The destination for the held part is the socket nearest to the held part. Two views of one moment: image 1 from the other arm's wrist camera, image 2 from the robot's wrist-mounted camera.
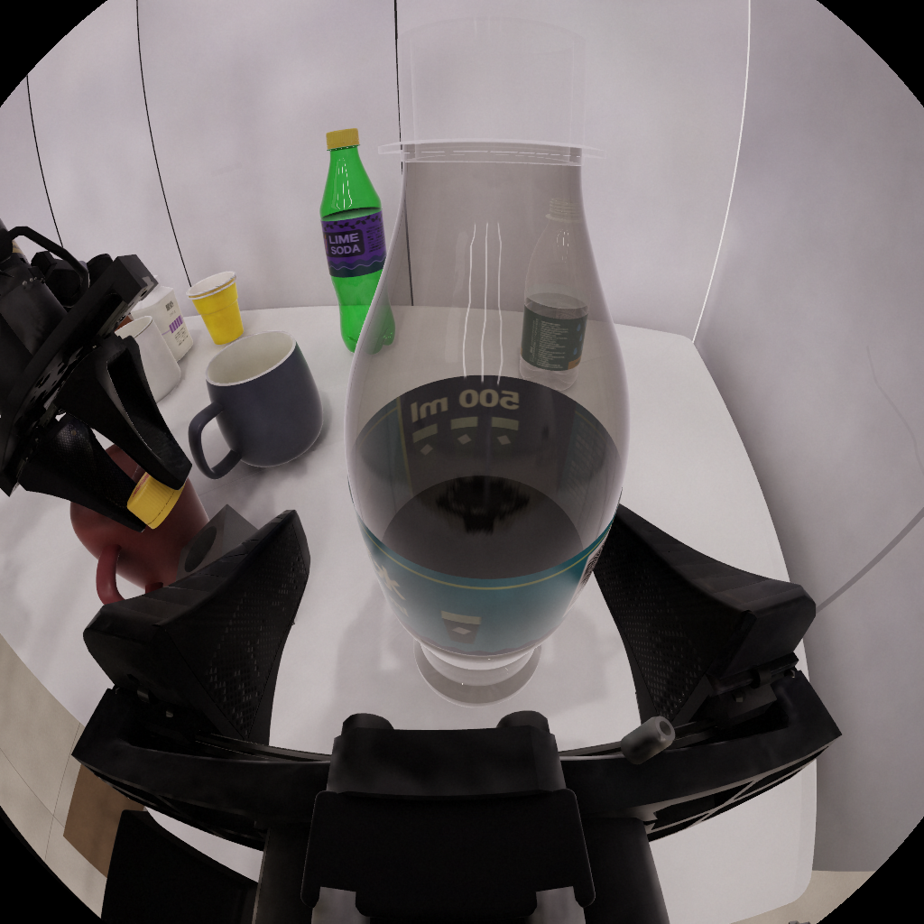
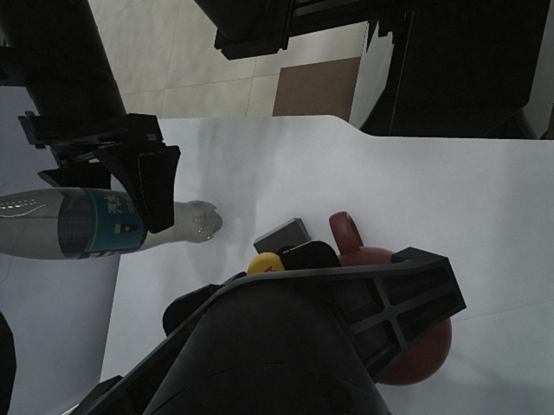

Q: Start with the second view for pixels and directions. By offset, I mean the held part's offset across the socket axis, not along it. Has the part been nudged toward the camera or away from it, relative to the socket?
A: Toward it

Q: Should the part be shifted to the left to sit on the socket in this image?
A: No

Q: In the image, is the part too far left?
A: Yes

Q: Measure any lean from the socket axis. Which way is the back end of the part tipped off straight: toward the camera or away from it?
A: The back end is tipped toward the camera.

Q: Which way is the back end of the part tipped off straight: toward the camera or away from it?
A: The back end is tipped toward the camera.
